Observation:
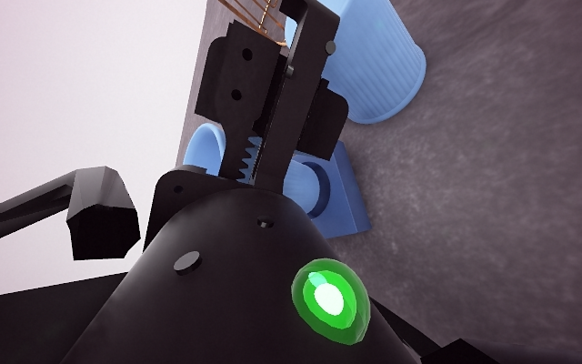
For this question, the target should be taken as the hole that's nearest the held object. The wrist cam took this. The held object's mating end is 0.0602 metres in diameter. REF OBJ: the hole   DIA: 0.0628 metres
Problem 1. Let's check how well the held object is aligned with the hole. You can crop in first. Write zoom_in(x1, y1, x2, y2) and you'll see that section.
zoom_in(260, 130, 360, 230)
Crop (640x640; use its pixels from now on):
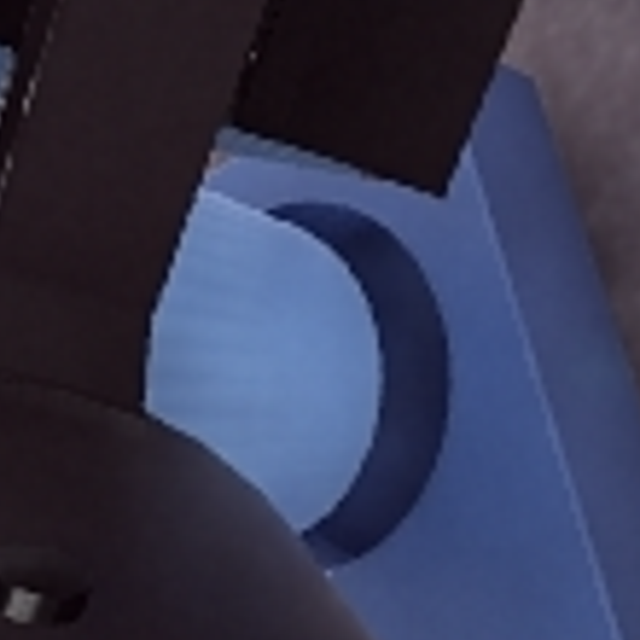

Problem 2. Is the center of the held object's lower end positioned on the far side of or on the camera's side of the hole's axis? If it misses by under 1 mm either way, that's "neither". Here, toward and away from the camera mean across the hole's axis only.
far side

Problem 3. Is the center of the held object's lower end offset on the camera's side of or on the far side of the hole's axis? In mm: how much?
5 mm to the far side

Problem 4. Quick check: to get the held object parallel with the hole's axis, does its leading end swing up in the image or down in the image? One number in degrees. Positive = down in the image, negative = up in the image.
0

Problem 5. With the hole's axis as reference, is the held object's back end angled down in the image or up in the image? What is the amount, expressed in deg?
0°

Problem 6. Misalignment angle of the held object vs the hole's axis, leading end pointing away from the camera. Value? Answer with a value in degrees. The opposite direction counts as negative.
0

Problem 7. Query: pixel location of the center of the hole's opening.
(290, 384)

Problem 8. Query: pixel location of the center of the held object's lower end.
(252, 382)

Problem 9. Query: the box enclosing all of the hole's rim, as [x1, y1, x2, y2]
[163, 200, 450, 573]

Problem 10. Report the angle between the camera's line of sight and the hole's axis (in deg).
40

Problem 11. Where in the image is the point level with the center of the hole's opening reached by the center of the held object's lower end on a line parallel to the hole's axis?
(268, 383)

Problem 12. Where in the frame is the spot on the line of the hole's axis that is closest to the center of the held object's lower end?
(274, 383)
